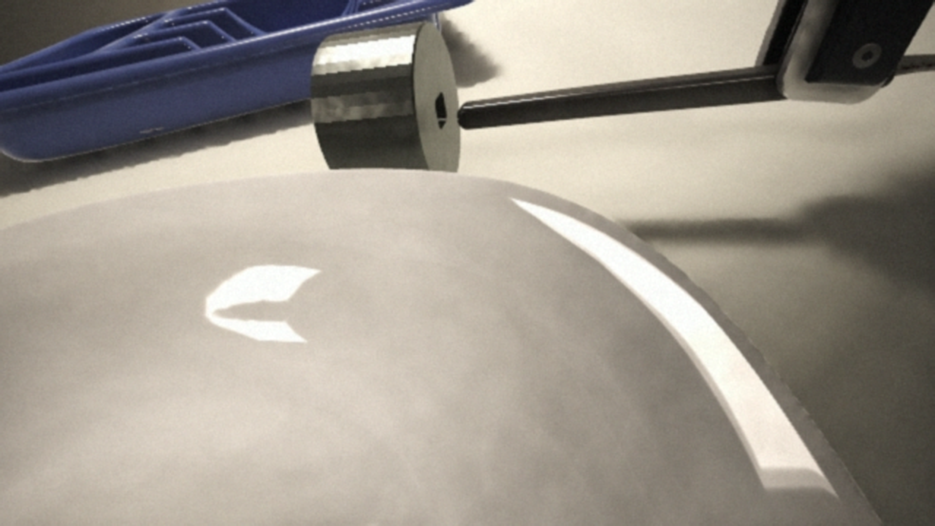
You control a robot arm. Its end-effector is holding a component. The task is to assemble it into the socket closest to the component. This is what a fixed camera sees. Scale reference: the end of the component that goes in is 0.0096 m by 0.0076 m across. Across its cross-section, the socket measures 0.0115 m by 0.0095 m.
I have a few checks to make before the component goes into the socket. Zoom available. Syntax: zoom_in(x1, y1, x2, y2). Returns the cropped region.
zoom_in(410, 20, 560, 170)
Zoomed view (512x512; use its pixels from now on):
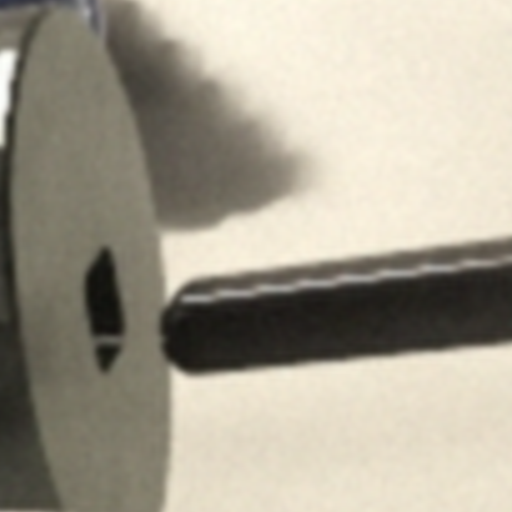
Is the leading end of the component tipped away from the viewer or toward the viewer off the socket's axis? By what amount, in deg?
1° toward
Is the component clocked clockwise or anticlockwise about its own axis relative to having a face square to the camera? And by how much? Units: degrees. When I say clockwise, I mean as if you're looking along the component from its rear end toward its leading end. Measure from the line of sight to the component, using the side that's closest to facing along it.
14° anticlockwise
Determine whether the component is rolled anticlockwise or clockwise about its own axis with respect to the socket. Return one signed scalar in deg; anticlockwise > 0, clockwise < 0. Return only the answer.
-6
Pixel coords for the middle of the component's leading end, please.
(165, 330)
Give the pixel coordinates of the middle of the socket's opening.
(105, 310)
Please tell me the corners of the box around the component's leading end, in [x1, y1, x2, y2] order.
[152, 288, 177, 372]
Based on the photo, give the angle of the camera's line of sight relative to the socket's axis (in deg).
74
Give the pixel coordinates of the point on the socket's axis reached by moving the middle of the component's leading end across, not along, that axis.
(171, 303)
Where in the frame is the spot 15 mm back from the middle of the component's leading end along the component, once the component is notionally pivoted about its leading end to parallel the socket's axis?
(329, 315)
